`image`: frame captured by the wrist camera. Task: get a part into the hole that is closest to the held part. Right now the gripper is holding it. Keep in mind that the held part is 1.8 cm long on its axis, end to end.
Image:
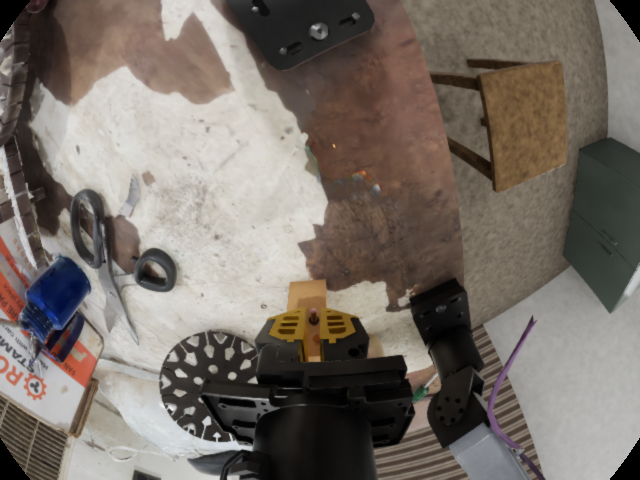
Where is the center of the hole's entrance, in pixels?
(317,338)
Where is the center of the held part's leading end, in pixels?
(314,321)
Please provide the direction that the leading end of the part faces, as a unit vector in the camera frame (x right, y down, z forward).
[0.02, 0.69, 0.72]
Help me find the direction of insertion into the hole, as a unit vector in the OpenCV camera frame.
[0.10, 0.80, 0.59]
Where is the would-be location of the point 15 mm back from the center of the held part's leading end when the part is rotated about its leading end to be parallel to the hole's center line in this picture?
(311,309)
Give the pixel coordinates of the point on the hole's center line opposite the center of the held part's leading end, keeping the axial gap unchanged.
(314,324)
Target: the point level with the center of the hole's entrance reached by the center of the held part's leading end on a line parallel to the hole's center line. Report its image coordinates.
(317,336)
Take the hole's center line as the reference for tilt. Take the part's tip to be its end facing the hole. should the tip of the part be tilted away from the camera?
no
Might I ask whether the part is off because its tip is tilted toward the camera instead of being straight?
No
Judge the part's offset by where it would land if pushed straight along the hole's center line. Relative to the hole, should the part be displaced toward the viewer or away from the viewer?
Toward the viewer
